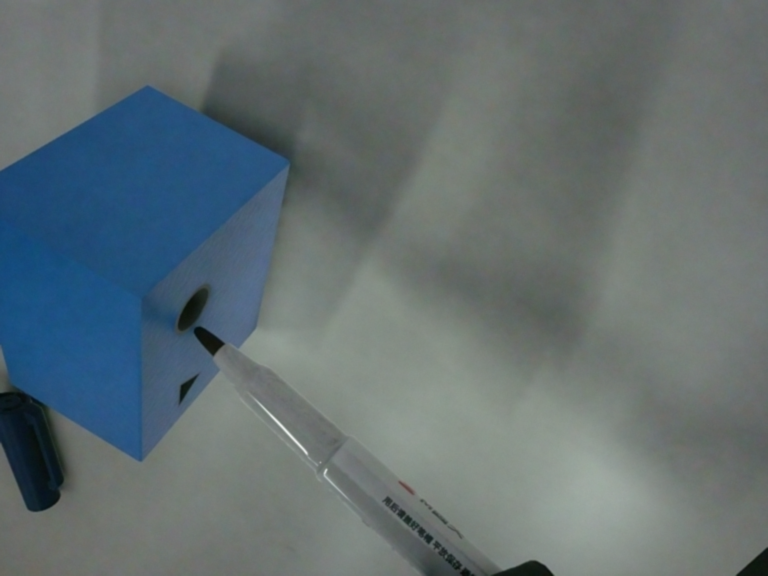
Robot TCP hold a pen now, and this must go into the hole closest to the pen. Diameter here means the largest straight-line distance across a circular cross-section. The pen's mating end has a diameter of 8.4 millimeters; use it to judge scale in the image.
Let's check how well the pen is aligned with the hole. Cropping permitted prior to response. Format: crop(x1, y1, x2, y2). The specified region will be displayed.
crop(130, 250, 320, 440)
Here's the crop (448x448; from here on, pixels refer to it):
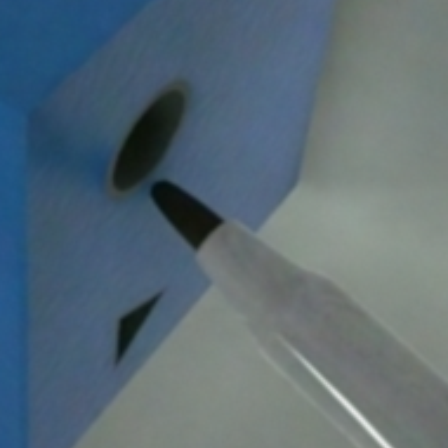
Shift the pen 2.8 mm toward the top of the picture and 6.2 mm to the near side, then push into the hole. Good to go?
Not yet. Tilt the pen's tail end 12.0 deg toward the top of the picture, pivoting on its leading end. Then make that move, and push it straight in.
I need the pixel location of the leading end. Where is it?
(154, 184)
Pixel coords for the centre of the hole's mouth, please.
(149, 140)
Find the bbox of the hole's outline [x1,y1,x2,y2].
[113, 89, 184, 191]
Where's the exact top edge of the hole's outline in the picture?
(180, 90)
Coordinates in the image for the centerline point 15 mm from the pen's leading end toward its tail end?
(287, 306)
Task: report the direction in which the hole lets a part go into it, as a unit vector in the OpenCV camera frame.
[-0.87, -0.48, 0.11]
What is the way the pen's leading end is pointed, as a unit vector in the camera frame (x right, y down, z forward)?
[-0.75, -0.64, 0.14]
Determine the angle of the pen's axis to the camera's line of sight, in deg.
72.2
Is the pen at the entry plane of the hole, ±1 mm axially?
Yes
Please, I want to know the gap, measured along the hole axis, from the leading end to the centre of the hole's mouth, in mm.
0.2
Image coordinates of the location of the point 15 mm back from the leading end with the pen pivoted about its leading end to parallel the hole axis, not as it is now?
(311, 274)
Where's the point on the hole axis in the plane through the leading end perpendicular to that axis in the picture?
(151, 141)
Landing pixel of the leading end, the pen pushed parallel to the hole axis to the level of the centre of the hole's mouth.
(152, 183)
